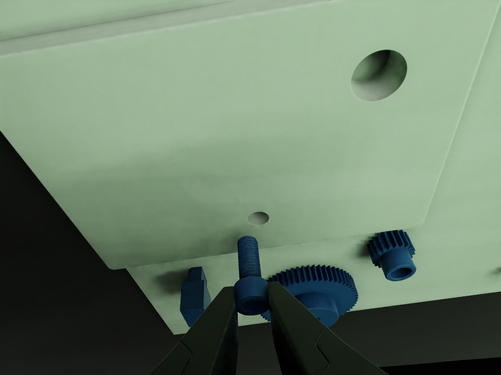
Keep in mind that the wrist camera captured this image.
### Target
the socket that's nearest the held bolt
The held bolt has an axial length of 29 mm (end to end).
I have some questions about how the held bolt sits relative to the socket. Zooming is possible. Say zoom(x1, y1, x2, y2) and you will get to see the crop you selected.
zoom(190, 170, 320, 300)
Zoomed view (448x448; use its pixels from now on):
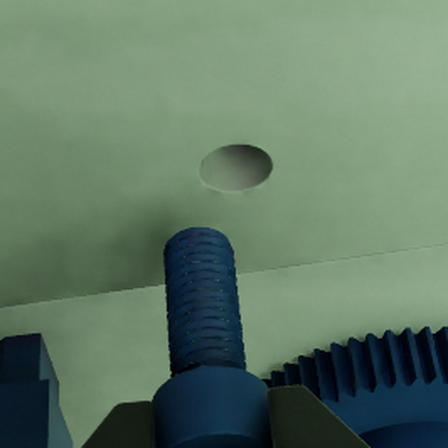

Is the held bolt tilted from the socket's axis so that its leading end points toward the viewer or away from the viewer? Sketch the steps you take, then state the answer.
Leading end at (198,250)
20 mm back along its center line: (211,396)
If it were straight, that would be at (211,405)
The difference has a component of 8.0 px toward the viewer
At about 4.84 px/mm, that's 8.0 / 4.84 = 1.7 mm
Its back end leans asin(1.7 / 20) = 5° that way, so its leading end points away from the viewer
=> away

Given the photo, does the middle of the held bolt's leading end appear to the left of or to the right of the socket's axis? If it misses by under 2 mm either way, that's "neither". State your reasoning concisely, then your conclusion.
Leading end at (198,250), socket at (235,169)
Gap along the axis ≈ 11.9 mm
Pushed straight in, it lands at (191,172)
Its miss has a component of 44.1 px to the left
Scale that way ≈ 8.06 px/mm
Offset = 44.1 / 8.06 = 5.5 mm
=> left

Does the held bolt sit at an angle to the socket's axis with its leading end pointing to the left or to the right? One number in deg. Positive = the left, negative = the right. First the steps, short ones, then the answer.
Leading end at (198,250)
20 mm back along its center line: (211,396)
If it were straight, that would be at (211,405)
The difference has a component of 1.1 px to the right
At about 9.54 px/mm, that's 1.1 / 9.54 = 0.1 mm
Its back end leans asin(0.1 / 20) = 0° that way
=> 0
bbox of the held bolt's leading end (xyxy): [163, 226, 233, 273]
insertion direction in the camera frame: [-0.08, -0.70, 0.71]
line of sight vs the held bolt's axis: 49°
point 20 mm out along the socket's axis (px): (252,306)
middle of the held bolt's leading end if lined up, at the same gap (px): (245,247)
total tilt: 5°
